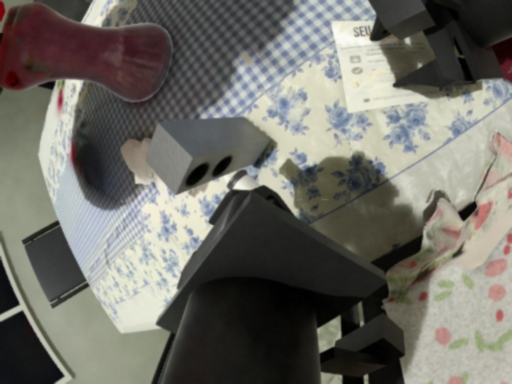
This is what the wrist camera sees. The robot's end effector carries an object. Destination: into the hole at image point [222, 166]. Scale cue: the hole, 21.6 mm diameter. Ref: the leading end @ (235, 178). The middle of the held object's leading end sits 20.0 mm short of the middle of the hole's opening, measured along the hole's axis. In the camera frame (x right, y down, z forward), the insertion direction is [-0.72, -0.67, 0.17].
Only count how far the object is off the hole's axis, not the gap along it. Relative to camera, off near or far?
Near
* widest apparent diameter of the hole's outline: 25 px
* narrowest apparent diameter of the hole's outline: 9 px
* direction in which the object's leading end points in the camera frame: [-0.72, -0.67, 0.20]
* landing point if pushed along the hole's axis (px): (218, 162)
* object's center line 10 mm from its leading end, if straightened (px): (244, 187)
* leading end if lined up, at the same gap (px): (238, 181)
